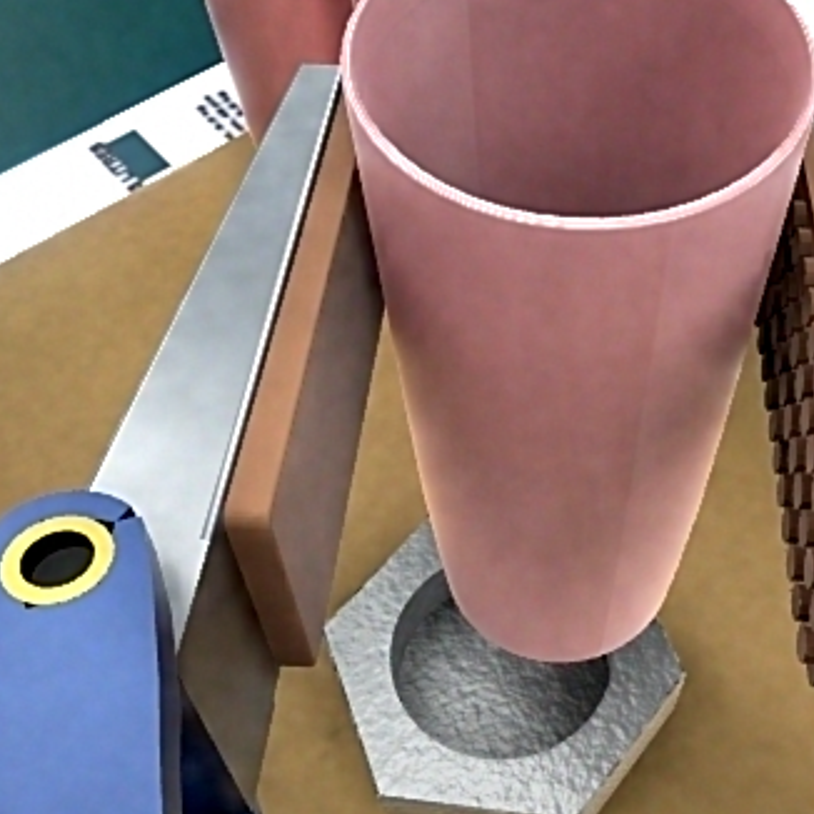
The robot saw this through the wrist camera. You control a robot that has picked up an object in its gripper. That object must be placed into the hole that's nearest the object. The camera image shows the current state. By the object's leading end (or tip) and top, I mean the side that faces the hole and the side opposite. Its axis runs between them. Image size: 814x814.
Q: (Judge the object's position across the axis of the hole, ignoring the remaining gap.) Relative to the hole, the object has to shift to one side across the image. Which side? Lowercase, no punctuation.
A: left

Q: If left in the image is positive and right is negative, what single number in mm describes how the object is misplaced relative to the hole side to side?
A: -10 mm

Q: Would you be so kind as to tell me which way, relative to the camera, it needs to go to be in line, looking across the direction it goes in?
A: Toward the camera

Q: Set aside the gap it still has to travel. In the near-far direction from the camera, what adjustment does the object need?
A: Move it nearer the camera.

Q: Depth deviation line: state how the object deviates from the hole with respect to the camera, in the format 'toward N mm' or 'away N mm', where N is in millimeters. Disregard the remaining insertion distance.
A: away 8 mm
